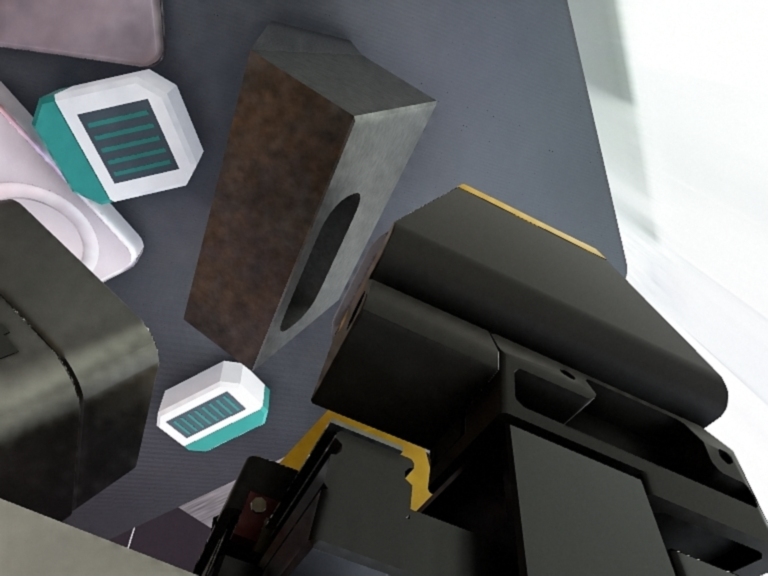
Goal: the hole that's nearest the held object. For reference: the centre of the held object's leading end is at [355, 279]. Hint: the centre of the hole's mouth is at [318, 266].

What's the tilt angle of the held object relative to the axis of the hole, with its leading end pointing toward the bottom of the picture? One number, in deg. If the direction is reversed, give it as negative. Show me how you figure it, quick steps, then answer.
Leading end at [355, 279]
10 mm back along its center line: [380, 297]
If it were straight, that would be at [380, 297]
The difference has a component of 0.7 px toward the bottom of the picture
At about 3.12 px/mm, that's 0.7 / 3.12 = 0.2 mm
Its tail end leans asin(0.2 / 10) = 1° that way, so its leading end points toward the top of the picture
Final answer: -1

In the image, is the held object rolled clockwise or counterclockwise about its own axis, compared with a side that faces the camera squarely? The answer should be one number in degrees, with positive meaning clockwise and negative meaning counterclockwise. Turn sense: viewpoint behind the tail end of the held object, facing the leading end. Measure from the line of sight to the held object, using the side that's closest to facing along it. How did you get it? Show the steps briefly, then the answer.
Across its leading end, its midline runs from [334, 321] to [380, 230]
Square to the camera, that would run from [318, 329] to [392, 230]
So it's rolled about 36° counterclockwise
Final answer: -36

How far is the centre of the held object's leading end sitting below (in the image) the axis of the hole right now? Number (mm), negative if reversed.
-3.4

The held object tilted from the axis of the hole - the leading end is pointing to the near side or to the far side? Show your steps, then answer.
If it were straight, the held object would be seen about 78° from end-on
It's seen about 77° from end-on
Its tail end leans 78 - 77 = 1° to the near side, so its leading end points to the far side
Final answer: far side

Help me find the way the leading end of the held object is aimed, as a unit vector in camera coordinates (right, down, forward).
[-0.80, -0.58, 0.17]

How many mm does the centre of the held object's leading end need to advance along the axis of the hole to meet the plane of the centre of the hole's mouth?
11.9 mm

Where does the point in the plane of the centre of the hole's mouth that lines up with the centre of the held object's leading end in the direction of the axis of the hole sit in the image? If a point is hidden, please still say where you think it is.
[326, 259]
